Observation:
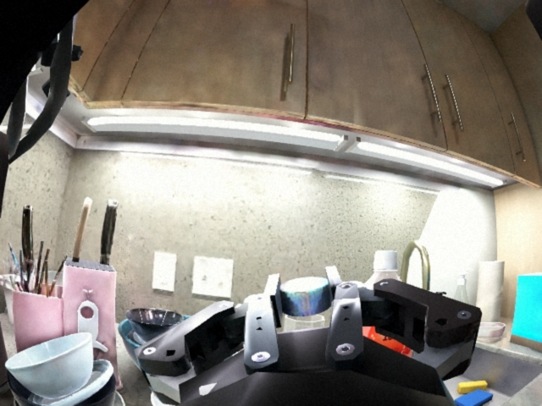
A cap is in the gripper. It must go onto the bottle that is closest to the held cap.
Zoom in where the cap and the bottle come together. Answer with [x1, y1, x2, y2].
[250, 240, 350, 340]
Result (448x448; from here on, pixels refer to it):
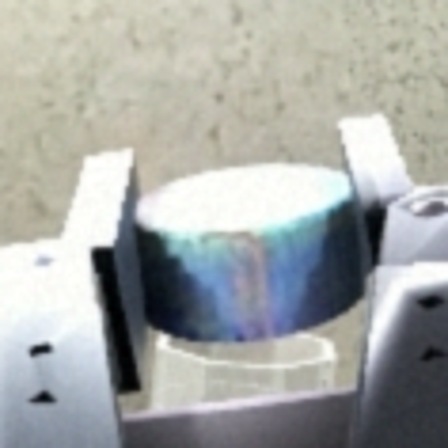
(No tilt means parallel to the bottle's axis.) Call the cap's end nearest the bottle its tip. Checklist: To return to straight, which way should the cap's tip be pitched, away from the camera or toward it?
The tip should be pitched 11.2° toward the camera.
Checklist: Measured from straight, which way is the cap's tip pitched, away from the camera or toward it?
The tip is pitched 11.2° away from the camera.
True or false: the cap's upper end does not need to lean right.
false
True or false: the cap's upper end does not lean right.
true
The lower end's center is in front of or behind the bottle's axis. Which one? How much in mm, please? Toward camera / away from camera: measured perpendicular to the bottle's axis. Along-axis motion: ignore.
Hard to tell from this view: somewhere between 10.0 mm in front and 1.0 mm behind. I'd look again from closer, or from another side.
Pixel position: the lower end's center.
(253, 296)
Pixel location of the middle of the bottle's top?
(246, 344)
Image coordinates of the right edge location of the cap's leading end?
(368, 283)
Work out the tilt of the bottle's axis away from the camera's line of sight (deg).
76.3°
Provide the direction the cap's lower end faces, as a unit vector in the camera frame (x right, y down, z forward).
[0.14, 0.99, -0.04]
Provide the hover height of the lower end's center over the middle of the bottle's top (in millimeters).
8.2 mm
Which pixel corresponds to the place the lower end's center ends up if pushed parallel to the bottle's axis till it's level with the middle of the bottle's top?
(248, 349)
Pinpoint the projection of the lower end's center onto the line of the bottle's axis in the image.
(251, 292)
